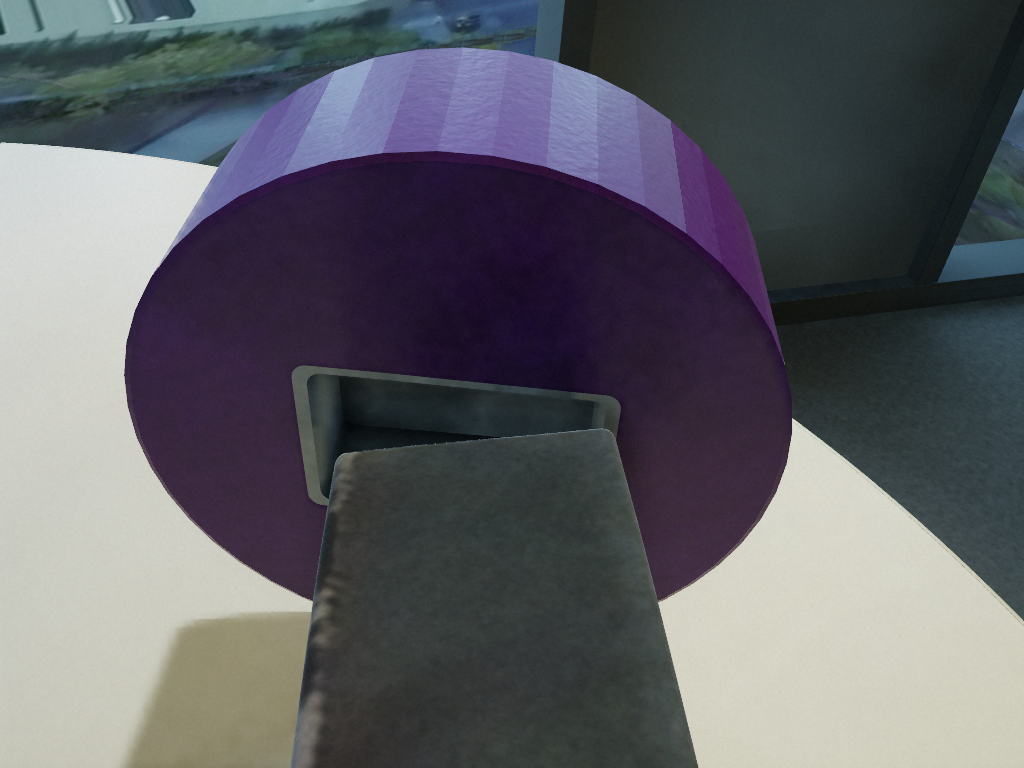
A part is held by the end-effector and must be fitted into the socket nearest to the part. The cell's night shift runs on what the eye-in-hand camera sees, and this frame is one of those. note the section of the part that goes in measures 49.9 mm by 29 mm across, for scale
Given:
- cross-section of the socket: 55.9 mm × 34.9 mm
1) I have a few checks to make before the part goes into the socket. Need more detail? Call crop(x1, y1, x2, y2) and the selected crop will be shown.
crop(260, 168, 860, 768)
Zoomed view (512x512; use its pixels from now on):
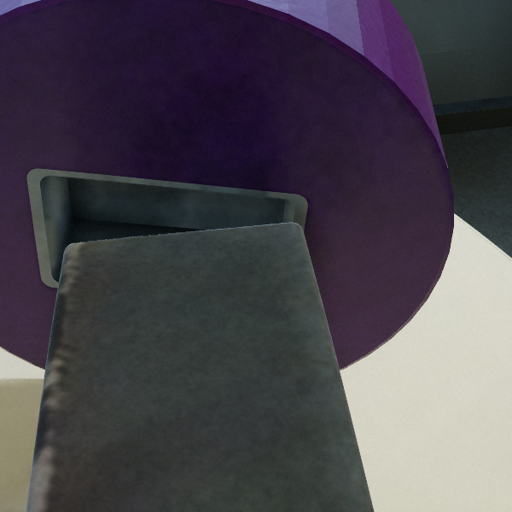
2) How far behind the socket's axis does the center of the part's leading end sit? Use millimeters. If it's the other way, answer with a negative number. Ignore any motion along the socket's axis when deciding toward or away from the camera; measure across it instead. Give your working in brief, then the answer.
Leading end at (189, 276), socket at (166, 242)
Gap along the axis ≈ 12.0 mm
Pushed straight in, it lands at (194, 237)
Its miss has a component of 8.7 px toward the viewer
Scale that way ≈ 3.08 px/mm
Offset = 8.7 / 3.08 = 2.8 mm
Answer: -2.8
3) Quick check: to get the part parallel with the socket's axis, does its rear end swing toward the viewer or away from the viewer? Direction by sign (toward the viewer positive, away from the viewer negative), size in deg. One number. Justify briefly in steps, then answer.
Leading end at (189, 276)
50 mm back along its center line: (199, 480)
If it were straight, that would be at (164, 498)
The difference has a component of 18.3 px toward the viewer
At about 2.99 px/mm, that's 18.3 / 2.99 = 6.1 mm
Its rear end leans asin(6.1 / 50) = 7° that way, so its leading end points away from the viewer
Answer: -7
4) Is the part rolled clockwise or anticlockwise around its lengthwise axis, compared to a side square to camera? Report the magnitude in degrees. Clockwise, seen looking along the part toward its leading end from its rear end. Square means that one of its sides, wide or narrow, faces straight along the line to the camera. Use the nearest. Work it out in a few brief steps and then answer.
Across its leading end, its midline runs from (77, 289) to (301, 264)
Square to the camera, that would run from (76, 283) to (301, 271)
So it's rolled about 5° anticlockwise
Answer: anticlockwise, 5 degrees
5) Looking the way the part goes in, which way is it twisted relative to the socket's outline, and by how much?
Counterclockwise, 9°
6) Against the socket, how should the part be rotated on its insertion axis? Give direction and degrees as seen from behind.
Clockwise 9°
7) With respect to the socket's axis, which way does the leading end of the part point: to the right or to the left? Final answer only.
left
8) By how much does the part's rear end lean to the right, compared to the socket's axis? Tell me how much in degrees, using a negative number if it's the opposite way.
6
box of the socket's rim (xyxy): [39, 174, 298, 302]
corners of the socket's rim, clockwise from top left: (39, 174), (298, 197), (279, 302), (51, 282)
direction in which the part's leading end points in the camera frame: [-0.06, -0.57, 0.82]
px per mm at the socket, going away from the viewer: 3.1
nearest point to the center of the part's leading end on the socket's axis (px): (161, 282)
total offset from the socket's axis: 6.6 mm
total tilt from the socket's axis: 9 degrees
